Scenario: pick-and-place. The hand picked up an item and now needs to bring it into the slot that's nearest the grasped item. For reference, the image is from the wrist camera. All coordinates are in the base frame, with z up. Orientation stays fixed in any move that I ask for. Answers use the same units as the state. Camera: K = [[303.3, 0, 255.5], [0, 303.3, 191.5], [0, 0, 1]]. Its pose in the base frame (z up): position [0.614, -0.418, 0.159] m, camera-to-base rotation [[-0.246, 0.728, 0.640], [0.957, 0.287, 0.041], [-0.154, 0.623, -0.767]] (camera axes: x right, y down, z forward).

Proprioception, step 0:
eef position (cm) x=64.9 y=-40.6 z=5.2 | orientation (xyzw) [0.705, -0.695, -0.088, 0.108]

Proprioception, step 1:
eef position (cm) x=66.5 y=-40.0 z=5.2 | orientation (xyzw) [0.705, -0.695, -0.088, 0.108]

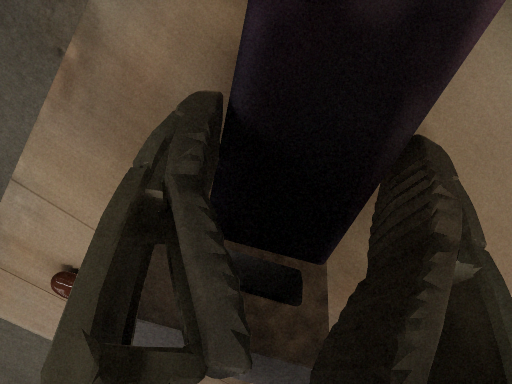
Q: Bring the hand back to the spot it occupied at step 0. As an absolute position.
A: x=64.9 y=-40.6 z=5.2

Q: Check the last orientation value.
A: [0.705, -0.695, -0.088, 0.108]

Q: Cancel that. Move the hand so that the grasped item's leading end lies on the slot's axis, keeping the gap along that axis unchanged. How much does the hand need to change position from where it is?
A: x=0.0 y=-0.6 z=1.3
